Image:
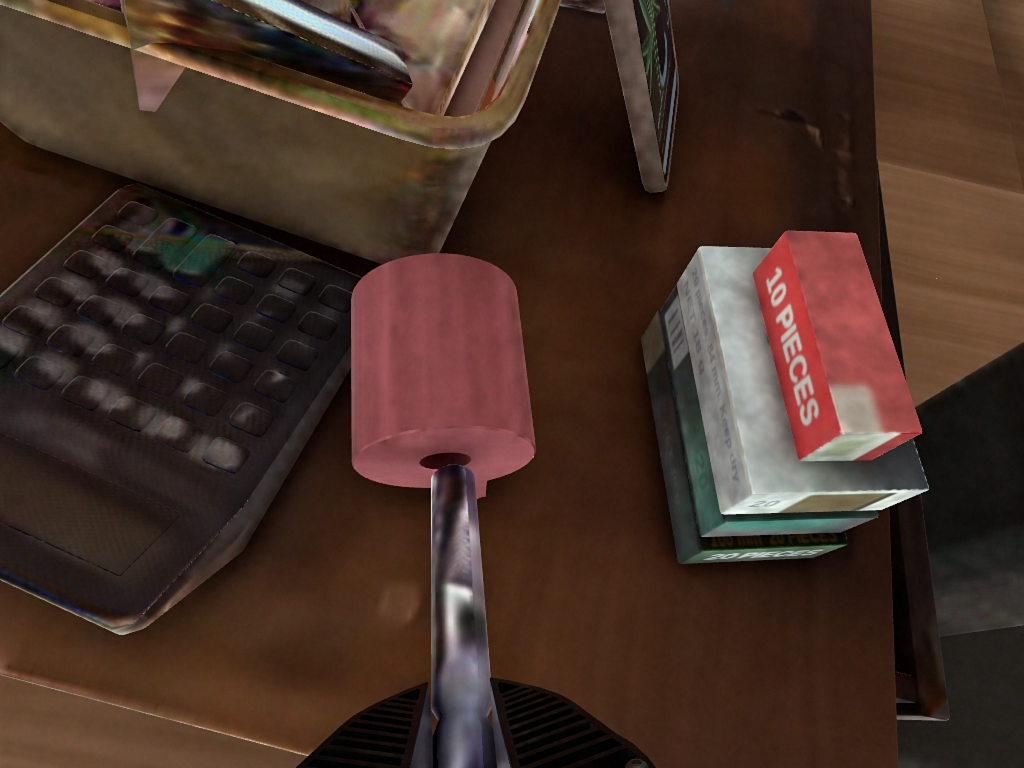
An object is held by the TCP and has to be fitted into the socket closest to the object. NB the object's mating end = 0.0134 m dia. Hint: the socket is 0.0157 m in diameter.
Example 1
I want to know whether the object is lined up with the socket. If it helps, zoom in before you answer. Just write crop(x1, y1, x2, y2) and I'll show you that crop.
crop(310, 420, 550, 660)
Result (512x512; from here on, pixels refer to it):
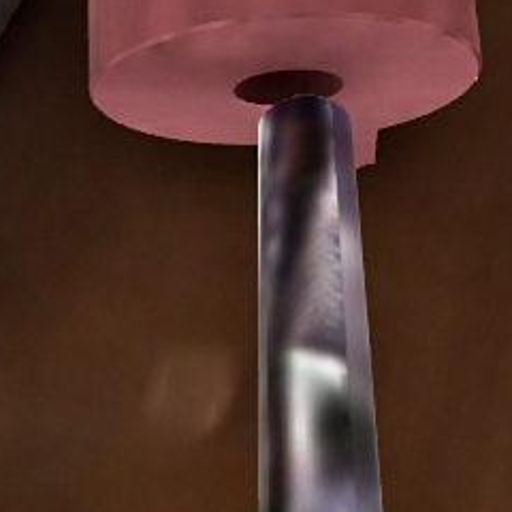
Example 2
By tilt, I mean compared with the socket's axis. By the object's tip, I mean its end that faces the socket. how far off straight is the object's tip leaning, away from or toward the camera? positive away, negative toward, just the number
+21.0°
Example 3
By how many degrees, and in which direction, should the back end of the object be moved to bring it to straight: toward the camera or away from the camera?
21.0°, away from the camera
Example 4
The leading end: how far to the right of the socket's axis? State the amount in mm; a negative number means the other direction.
2.0
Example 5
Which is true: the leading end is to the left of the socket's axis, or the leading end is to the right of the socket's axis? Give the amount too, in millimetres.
2.0 mm right
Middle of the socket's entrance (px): [289, 88]
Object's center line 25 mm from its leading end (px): [310, 265]
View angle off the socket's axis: 71.4°
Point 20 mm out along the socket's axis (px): [297, 226]
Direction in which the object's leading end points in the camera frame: [-0.09, -0.69, 0.71]
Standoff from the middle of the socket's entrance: 4.4 mm
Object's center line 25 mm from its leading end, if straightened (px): [316, 292]
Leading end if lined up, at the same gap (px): [290, 117]
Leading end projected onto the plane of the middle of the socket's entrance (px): [302, 82]
